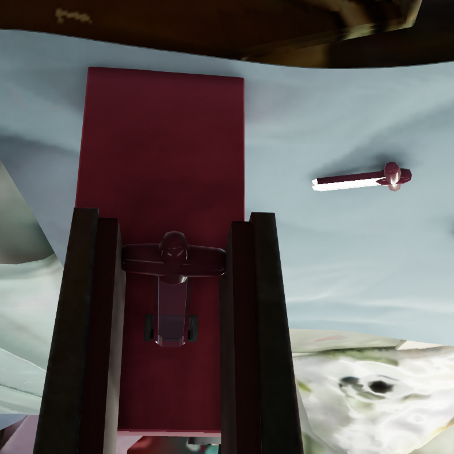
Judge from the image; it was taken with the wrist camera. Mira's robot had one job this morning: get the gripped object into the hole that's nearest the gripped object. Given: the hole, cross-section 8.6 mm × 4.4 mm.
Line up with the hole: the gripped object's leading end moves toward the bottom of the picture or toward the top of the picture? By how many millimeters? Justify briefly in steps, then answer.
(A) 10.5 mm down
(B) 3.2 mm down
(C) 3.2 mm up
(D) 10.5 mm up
Leading end at (170, 342), hole at (171, 327)
Gap along the axis ≈ 1.7 mm
Pushed straight in, it lands at (170, 344)
Its miss has a component of 16.1 px toward the bottom of the picture
Scale that way ≈ 5.08 px/mm
Offset = 16.1 / 5.08 = 3.2 mm
=> C
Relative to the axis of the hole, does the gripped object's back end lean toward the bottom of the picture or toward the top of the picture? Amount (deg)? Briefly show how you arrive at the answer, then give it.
Leading end at (170, 342)
30 mm back along its center line: (174, 242)
If it were straight, that would be at (173, 308)
The difference has a component of 69.2 px toward the top of the picture
At about 6.32 px/mm, that's 69.2 / 6.32 = 10.9 mm
Its back end leans asin(10.9 / 30) = 21° that way, so its leading end points toward the bottom of the picture
=> 21° up
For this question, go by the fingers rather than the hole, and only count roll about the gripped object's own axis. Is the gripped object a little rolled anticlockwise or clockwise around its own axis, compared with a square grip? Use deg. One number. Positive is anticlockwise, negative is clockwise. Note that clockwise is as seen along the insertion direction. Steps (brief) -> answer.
Across its leading end, its midline runs from (156, 341) to (185, 343)
Square in the fingers, that would run from (155, 342) to (185, 342)
So it's rolled about 2° clockwise
=> -2
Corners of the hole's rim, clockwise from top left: (149, 316), (193, 317), (192, 339), (148, 338)
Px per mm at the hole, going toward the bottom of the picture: 5.0
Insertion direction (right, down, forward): [-0.08, 0.34, 0.94]
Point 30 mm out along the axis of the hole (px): (174, 290)
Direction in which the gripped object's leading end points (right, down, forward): [-0.07, 0.66, 0.75]
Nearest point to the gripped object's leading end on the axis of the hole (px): (171, 326)
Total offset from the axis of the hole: 3.2 mm
